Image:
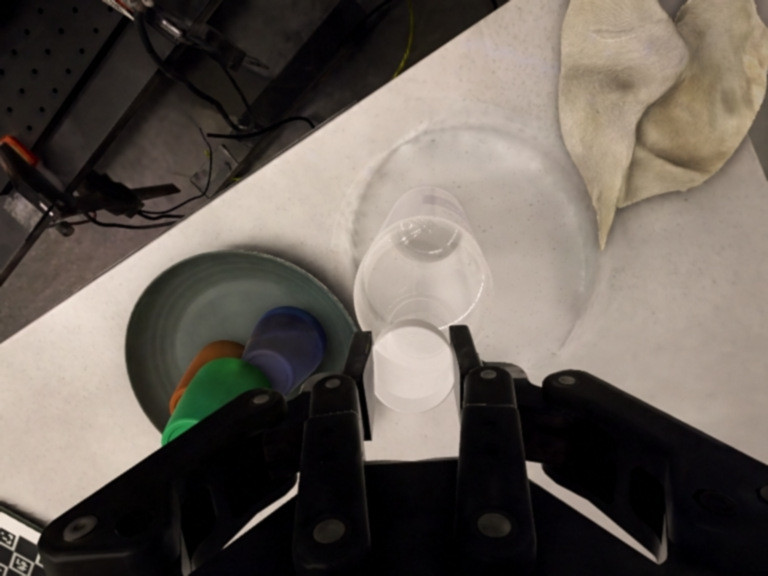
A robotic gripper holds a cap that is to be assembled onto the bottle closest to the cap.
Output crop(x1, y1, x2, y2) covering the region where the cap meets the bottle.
crop(310, 240, 490, 420)
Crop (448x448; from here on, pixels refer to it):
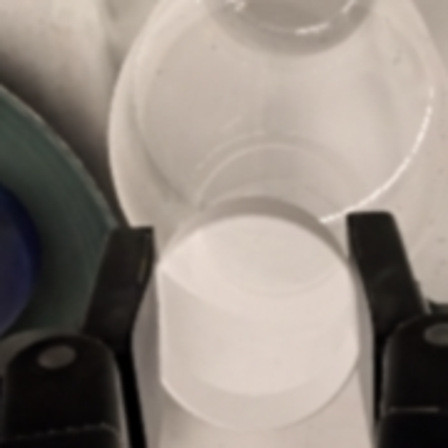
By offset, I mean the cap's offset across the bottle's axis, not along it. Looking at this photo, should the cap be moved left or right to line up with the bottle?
It should be moved right.
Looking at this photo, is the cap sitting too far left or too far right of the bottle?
It's sitting too far left.
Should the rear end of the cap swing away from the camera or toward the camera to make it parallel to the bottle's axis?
Away
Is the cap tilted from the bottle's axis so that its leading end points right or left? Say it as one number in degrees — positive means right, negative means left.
-1.2
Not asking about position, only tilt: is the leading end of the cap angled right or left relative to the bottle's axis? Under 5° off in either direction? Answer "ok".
ok
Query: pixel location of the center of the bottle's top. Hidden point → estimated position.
(275, 228)
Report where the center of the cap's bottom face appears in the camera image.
(253, 296)
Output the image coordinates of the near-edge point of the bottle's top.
(283, 134)
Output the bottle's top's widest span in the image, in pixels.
197
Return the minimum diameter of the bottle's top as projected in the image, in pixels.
182
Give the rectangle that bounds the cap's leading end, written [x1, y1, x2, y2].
[154, 196, 354, 394]
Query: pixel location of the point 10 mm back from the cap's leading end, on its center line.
(253, 311)
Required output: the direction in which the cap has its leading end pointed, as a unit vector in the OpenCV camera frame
[0.06, -0.07, 1.00]
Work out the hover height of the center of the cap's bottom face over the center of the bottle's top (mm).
26.9
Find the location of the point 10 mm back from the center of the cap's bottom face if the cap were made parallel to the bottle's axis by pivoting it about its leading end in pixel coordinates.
(251, 326)
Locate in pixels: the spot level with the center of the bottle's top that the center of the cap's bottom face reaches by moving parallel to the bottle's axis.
(260, 227)
